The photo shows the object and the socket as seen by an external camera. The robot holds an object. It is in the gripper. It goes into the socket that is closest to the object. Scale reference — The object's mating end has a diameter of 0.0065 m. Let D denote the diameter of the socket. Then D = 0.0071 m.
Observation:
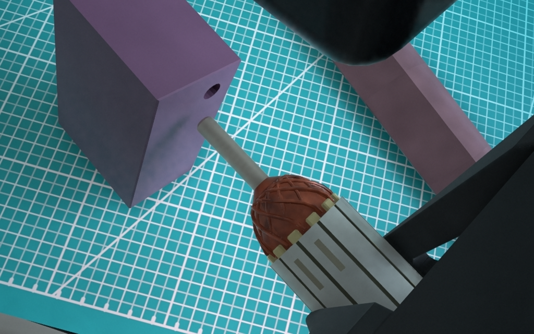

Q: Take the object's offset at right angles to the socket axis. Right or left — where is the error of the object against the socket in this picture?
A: Left
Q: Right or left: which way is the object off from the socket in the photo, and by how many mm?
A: Left, 9 mm
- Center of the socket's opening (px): [212, 91]
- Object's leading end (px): [202, 122]
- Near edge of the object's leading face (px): [200, 119]
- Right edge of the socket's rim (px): [220, 84]
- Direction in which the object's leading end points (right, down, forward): [-0.68, -0.71, 0.15]
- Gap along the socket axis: 6 mm
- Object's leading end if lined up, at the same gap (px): [223, 103]
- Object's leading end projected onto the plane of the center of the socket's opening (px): [191, 109]
